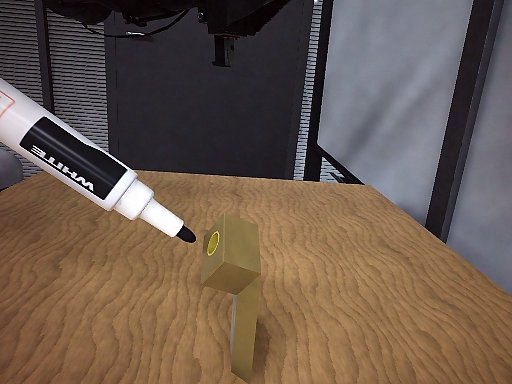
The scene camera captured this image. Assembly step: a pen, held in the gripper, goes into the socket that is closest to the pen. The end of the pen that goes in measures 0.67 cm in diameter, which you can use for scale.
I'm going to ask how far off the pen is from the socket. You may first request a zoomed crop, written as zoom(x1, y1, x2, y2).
zoom(110, 190, 250, 330)
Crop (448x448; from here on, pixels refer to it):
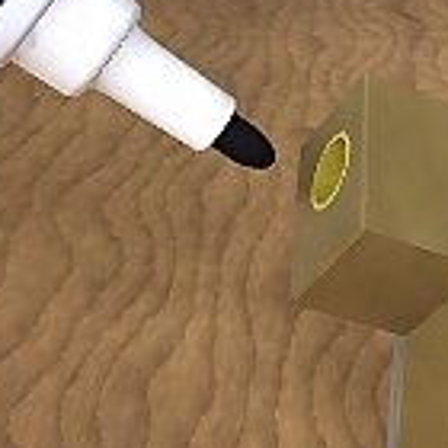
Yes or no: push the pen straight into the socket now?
No. Tilt the pen's rear end 14.8 degrees toward the bottom of the picture and 5.1 degrees toward the viewer, pivoting on its leading end. Shift the pen 1.2 mm toward the top of the picture and 2.5 mm away from the viewer. Then slide it straight in.
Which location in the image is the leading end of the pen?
(273, 163)
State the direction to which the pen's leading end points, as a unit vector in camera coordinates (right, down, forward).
[0.77, 0.58, 0.27]
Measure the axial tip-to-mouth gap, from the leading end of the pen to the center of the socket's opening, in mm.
7.2 mm
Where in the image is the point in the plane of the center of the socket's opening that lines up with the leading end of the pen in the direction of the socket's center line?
(334, 183)
